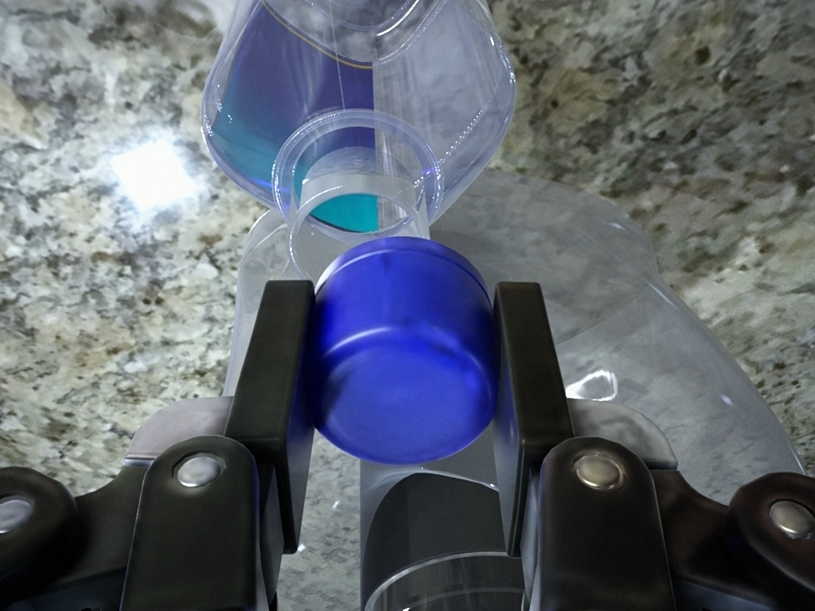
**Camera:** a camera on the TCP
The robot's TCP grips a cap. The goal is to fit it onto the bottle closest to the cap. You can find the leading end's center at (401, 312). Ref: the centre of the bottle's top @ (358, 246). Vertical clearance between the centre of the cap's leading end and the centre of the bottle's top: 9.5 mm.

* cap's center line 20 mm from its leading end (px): (400, 391)
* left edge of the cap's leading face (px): (312, 312)
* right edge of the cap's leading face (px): (491, 311)
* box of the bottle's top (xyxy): [285, 184, 430, 301]
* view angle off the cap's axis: 37°
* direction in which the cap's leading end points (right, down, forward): [0.00, -0.59, 0.81]
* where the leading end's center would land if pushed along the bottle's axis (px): (399, 277)
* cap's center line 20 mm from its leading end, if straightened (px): (407, 397)
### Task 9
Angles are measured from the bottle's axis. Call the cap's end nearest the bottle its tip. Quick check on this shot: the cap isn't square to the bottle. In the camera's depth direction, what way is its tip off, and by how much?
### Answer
Away from the camera, 4°
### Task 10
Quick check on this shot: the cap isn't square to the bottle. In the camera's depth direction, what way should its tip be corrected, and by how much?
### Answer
Toward the camera, 4°
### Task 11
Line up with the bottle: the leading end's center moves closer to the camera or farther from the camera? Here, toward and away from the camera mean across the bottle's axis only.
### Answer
closer
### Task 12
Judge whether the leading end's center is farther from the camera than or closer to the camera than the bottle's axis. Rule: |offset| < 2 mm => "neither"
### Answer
farther
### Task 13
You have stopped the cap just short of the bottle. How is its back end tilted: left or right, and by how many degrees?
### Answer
Left, 3°
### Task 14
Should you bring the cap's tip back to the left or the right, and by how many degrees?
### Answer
The left, 3°
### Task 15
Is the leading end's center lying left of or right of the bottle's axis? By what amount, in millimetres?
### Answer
right, 7 mm
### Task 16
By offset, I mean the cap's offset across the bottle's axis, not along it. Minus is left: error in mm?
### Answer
7 mm
